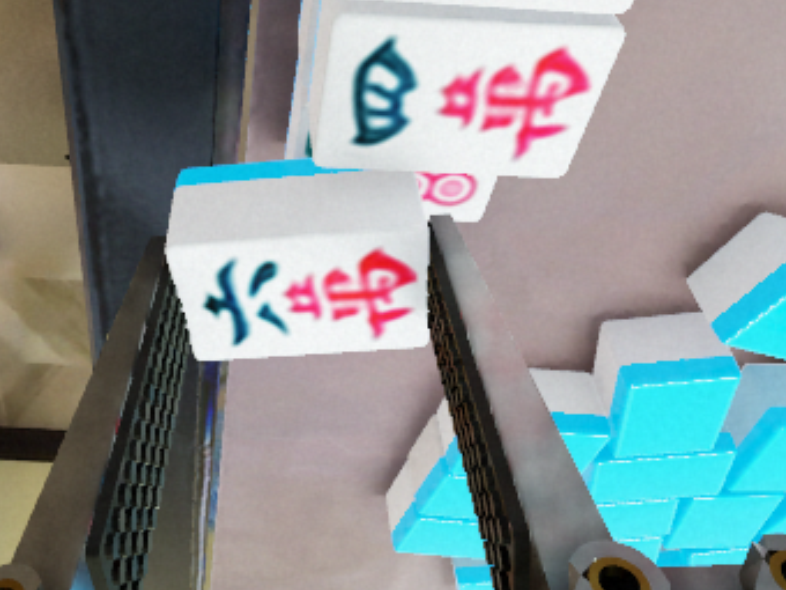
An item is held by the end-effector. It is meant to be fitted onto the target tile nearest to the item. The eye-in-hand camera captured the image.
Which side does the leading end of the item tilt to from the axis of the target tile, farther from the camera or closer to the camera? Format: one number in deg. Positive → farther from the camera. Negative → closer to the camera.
4
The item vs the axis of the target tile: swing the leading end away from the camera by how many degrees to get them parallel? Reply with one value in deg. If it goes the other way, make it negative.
-4
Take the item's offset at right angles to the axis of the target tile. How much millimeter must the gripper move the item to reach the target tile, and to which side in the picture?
24.5 mm to the right
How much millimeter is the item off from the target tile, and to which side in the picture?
24.5 mm to the left
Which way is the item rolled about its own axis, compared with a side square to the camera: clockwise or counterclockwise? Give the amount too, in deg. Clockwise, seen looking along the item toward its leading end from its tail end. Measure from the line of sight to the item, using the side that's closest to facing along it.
Counterclockwise, 4°
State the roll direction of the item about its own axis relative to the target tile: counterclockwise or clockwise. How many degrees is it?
Counterclockwise, 12°
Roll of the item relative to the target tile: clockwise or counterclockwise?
Counterclockwise
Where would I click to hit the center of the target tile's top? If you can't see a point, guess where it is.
[397, 168]
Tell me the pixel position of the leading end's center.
[299, 214]
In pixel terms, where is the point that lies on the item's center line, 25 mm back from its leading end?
[302, 300]
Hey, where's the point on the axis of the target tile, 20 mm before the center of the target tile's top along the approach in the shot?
[409, 229]
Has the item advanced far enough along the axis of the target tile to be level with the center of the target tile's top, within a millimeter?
No
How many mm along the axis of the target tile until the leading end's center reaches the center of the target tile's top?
14.4 mm
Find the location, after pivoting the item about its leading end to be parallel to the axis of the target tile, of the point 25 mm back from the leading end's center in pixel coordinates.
[304, 304]
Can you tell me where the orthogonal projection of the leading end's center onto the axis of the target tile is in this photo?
[406, 211]
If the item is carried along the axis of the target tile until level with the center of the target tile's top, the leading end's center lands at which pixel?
[297, 171]
